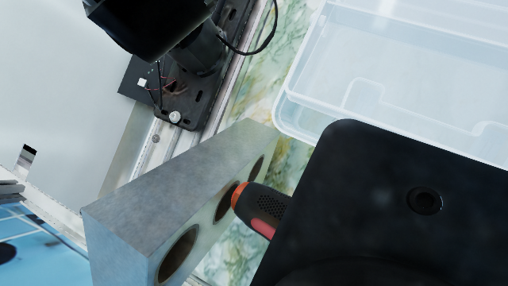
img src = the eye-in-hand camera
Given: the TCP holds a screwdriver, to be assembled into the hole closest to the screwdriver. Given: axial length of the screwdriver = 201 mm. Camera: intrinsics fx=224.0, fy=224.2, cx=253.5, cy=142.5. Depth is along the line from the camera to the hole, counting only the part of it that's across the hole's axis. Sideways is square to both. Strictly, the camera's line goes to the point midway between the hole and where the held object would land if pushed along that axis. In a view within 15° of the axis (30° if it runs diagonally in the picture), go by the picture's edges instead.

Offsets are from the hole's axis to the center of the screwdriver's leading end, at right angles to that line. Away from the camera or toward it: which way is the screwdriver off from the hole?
toward
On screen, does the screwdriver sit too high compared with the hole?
Yes
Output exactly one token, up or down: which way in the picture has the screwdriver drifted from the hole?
up
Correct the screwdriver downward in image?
Yes
